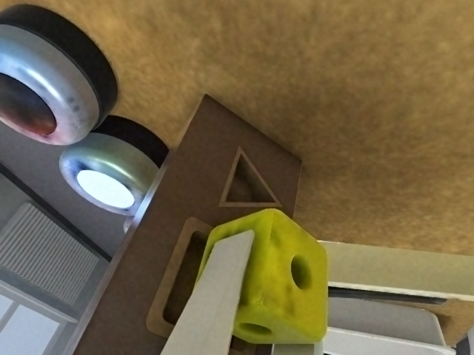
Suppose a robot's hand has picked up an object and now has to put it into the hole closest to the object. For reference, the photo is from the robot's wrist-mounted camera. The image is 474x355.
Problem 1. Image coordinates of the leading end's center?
(229, 284)

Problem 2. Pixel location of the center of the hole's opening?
(218, 288)

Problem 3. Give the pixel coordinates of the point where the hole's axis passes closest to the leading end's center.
(228, 285)

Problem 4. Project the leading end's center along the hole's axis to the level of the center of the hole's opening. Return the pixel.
(218, 287)

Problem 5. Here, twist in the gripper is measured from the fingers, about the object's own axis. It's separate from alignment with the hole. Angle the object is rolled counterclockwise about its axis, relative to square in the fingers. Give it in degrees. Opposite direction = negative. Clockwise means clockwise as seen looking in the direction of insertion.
2

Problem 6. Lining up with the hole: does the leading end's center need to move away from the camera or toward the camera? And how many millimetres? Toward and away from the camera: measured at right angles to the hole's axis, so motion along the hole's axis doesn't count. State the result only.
Toward, 0.3 mm

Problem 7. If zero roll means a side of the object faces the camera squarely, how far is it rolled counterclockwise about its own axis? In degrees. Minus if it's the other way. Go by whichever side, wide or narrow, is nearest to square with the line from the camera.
-29

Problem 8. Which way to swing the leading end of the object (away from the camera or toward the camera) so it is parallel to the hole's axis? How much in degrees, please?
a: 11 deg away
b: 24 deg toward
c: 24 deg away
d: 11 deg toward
a

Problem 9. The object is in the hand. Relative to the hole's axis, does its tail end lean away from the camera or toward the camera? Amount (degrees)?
Away, 11 deg

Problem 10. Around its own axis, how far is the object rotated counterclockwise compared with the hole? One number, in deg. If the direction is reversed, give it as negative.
1

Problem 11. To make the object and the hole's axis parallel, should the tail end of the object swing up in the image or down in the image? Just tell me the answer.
Up

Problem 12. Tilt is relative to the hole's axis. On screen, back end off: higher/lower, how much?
Lower, 5°
